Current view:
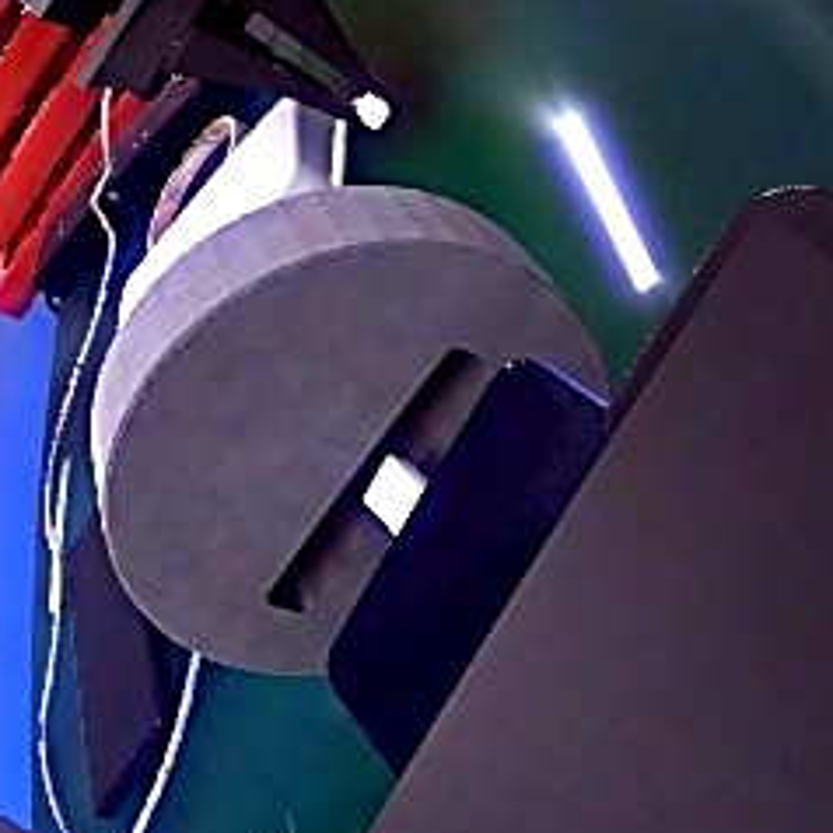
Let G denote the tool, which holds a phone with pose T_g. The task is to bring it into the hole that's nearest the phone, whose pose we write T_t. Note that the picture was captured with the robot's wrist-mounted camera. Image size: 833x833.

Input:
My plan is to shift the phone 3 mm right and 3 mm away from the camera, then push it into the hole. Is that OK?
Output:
Not yet. That move goes the wrong way. Tilt the phone's back end 11.4 deg left and 3.1 deg away from the camera, pivoting on its leading end. Move the phone 3 mm left and 3 mm away from the camera. Then push it straight in.
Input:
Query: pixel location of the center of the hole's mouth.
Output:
(372, 488)
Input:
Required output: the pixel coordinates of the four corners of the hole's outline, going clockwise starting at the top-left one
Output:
(454, 343), (496, 366), (304, 615), (261, 602)
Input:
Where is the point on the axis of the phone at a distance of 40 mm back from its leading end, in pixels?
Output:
(487, 583)
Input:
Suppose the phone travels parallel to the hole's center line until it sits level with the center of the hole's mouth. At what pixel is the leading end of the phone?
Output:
(381, 472)
